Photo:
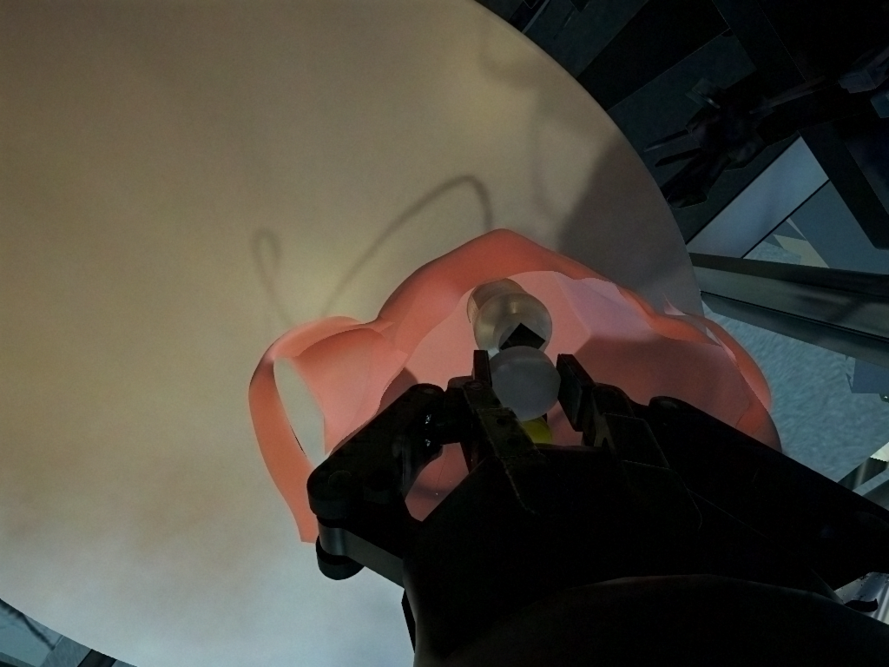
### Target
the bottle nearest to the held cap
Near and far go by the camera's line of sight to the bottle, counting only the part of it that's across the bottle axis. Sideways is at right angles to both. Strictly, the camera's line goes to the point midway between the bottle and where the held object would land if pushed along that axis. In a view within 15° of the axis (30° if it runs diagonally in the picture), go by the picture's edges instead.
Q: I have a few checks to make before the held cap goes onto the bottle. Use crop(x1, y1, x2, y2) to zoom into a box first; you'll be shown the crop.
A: crop(450, 300, 590, 440)
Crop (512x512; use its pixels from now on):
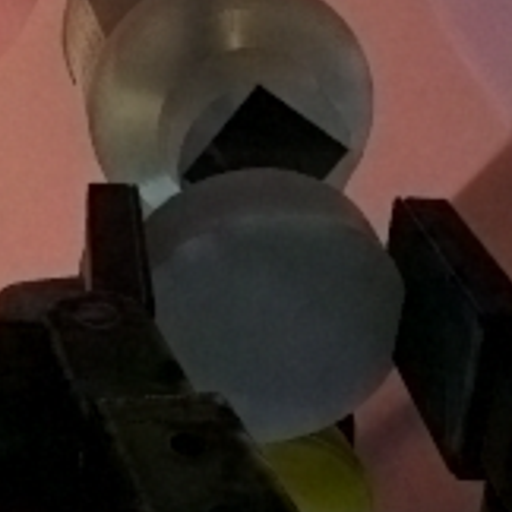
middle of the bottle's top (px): (265, 163)
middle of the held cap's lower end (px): (248, 285)
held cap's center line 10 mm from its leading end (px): (263, 325)
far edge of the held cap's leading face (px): (305, 375)
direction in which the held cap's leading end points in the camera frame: [0.00, -0.43, 0.90]
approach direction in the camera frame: [-0.02, -0.34, 0.94]
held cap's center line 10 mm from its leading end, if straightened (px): (266, 319)
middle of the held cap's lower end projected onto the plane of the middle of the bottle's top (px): (201, 192)
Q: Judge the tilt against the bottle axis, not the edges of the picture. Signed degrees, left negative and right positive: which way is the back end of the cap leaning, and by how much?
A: -4°
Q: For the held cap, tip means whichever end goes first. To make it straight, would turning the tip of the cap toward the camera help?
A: No
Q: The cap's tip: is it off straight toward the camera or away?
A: Toward, by 4°.
